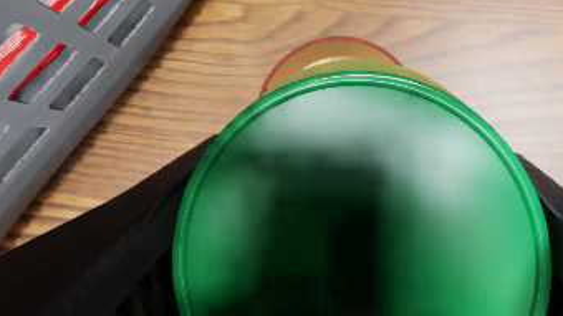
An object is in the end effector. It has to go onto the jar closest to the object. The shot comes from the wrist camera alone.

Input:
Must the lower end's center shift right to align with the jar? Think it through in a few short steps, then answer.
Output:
Lower end at (357, 206), jar at (337, 114)
Gap along the axis ≈ 37.6 mm
Pushed straight on, it lands at (359, 201)
Its miss has a component of 21.7 px right
Scale that way ≈ 2.98 px/mm
Offset = 21.7 / 2.98 = 7.3 mm
So: No

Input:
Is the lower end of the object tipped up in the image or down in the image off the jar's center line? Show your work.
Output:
Lower end at (357, 206)
20 mm back along its center line: (358, 261)
If it were straight, that would be at (355, 211)
The difference has a component of 50.6 px down in the image
At about 6.5 px/mm, that's 50.6 / 6.5 = 7.8 mm
Its rear end leans asin(7.8 / 20) = 23° that way, so its lower end points up in the image
So: Up

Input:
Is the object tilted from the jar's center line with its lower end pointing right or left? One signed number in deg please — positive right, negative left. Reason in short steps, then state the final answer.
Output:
Lower end at (357, 206)
20 mm back along its center line: (358, 261)
If it were straight, that would be at (355, 211)
The difference has a component of 2.2 px right
At about 5.65 px/mm, that's 2.2 / 5.65 = 0.4 mm
Its rear end leans asin(0.4 / 20) = 1° that way, so its lower end points left
So: -1

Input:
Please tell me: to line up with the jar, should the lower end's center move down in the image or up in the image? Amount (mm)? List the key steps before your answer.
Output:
Lower end at (357, 206), jar at (337, 114)
Gap along the axis ≈ 37.6 mm
Pushed straight on, it lands at (359, 201)
Its miss has a component of 87.6 px down in the image
Scale that way ≈ 3.17 px/mm
Offset = 87.6 / 3.17 = 27.6 mm
So: 27.6 mm up
